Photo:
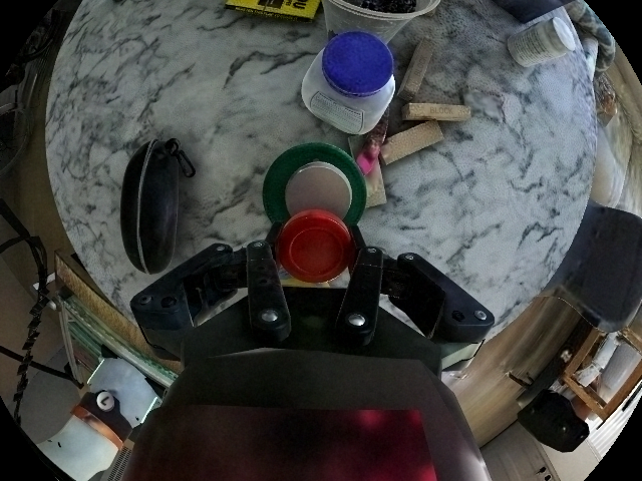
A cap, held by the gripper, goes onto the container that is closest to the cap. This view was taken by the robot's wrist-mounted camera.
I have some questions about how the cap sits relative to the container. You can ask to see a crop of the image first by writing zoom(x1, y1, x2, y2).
zoom(210, 70, 440, 300)
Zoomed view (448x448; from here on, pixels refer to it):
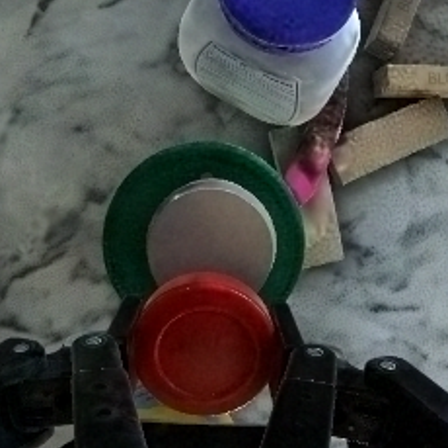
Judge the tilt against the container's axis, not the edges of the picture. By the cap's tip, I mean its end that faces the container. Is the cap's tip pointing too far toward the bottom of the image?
No
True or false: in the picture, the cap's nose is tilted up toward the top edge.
True
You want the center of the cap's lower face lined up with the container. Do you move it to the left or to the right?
right
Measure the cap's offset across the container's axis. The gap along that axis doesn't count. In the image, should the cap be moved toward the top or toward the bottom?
Top
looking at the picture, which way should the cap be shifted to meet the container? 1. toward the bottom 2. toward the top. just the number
2
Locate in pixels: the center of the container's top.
(210, 252)
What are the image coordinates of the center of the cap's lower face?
(204, 337)
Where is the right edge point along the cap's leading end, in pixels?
(272, 337)
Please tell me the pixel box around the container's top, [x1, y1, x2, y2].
[146, 188, 273, 313]
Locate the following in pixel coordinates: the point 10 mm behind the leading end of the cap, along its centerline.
(204, 350)
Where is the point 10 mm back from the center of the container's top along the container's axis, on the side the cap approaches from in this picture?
(210, 257)
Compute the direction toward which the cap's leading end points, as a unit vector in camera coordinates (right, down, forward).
[0.00, -0.39, 0.92]
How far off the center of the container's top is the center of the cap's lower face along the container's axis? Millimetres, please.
Can't tell exactly when looking along the axis: roughly 0 to 13 mm. A side view would settle it.
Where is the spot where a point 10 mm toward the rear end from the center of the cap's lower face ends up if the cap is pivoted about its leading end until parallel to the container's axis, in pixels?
(204, 348)
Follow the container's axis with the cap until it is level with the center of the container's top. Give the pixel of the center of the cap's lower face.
(205, 335)
